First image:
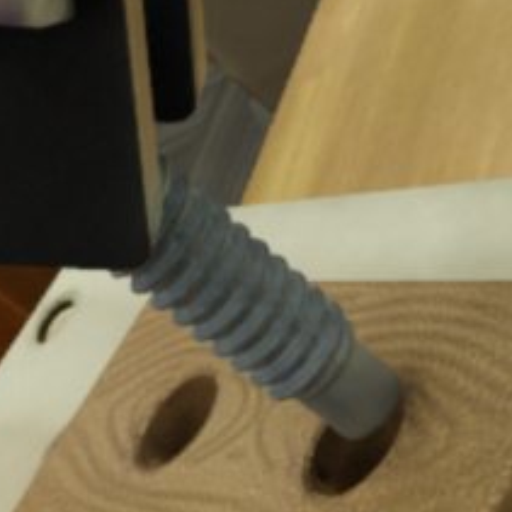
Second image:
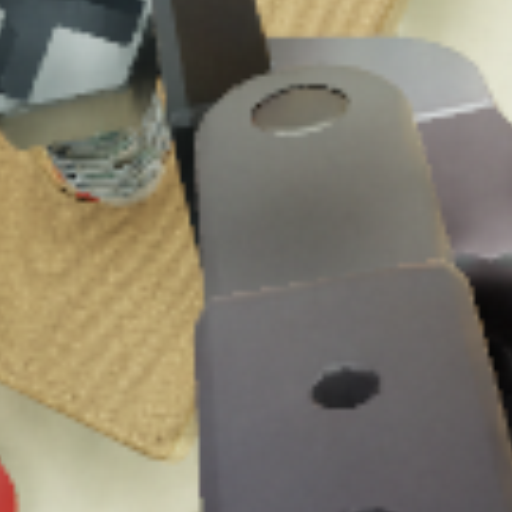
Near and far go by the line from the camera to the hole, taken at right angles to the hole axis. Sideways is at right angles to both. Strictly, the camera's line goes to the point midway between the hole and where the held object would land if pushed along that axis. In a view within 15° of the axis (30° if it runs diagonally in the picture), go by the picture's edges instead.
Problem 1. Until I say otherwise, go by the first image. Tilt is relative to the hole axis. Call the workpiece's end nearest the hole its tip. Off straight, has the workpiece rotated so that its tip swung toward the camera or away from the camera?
Toward the camera
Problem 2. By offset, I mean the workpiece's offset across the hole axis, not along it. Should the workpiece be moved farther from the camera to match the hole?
Yes
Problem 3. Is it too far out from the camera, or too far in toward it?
Too far in toward the camera, 1 mm.
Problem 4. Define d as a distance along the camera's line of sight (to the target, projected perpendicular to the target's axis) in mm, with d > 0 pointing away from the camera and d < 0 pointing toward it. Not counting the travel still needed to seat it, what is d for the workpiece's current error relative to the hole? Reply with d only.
-1
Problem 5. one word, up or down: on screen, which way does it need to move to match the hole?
down
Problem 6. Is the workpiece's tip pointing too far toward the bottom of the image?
Yes
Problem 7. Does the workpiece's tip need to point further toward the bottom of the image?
No
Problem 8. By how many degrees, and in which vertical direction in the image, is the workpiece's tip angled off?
2° down
